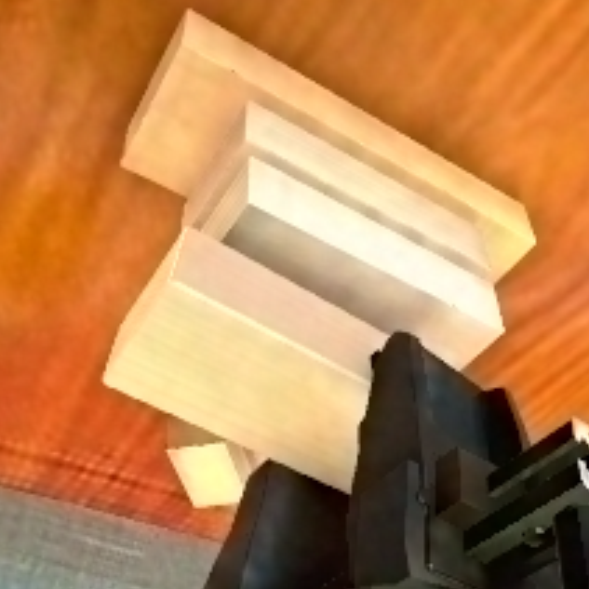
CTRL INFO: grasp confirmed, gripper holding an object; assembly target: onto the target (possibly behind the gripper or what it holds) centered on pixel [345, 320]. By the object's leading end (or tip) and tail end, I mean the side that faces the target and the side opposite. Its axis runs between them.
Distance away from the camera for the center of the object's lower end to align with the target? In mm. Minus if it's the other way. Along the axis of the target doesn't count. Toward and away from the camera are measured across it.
1.5
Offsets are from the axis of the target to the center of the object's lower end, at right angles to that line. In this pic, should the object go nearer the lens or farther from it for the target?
Farther
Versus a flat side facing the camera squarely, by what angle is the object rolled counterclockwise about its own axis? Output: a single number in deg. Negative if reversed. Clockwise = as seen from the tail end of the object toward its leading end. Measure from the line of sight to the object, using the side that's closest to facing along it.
-26
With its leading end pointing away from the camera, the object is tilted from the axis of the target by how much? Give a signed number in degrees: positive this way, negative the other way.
1
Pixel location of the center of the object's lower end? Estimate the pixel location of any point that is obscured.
(296,352)
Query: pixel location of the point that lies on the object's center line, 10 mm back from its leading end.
(290,391)
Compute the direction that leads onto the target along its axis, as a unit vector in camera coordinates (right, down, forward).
[-0.04, -0.76, 0.64]
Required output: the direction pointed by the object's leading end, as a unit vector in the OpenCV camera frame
[0.07, -0.75, 0.66]
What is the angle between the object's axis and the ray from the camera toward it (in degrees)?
45
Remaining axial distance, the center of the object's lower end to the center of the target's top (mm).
9.8 mm
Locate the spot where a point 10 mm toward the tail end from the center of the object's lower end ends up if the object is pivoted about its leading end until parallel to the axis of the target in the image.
(297,392)
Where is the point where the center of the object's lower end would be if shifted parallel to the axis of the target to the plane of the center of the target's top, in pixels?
(295,317)
